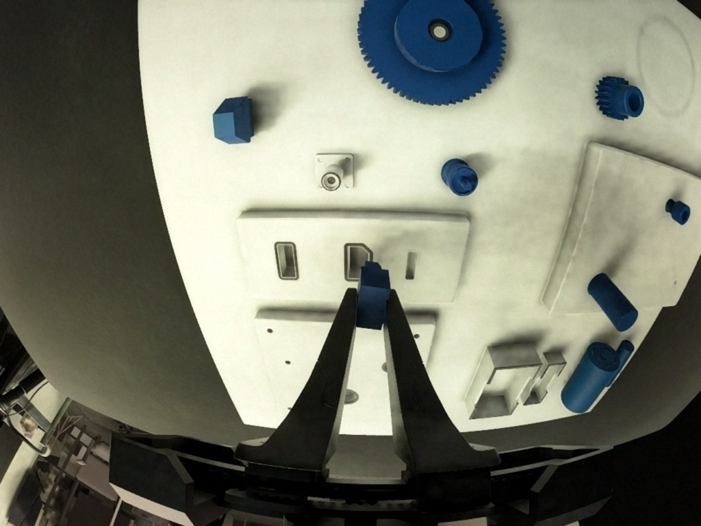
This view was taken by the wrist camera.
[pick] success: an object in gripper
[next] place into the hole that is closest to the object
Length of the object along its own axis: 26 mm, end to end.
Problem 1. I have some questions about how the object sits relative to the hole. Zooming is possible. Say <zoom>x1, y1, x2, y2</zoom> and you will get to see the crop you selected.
<zoom>300, 220, 420, 340</zoom>
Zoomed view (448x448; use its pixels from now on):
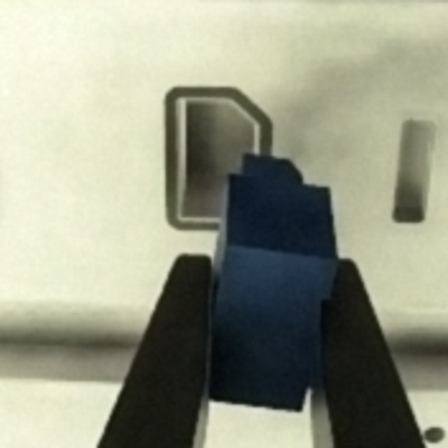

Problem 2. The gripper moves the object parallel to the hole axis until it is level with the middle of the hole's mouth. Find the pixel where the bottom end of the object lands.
(263, 171)

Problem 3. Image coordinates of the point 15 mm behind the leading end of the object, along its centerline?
(264, 277)

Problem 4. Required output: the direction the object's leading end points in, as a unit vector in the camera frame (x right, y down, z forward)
[0.05, -0.46, 0.89]

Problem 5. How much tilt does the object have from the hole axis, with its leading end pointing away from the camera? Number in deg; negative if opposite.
4

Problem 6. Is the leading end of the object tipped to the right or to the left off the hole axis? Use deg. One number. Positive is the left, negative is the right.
0

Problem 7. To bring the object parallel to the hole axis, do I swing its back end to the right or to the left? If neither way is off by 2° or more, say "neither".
neither

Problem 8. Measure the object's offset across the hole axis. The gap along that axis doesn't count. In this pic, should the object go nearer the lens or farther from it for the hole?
Nearer

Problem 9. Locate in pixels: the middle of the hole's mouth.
(218, 162)

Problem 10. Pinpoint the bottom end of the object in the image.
(263, 214)
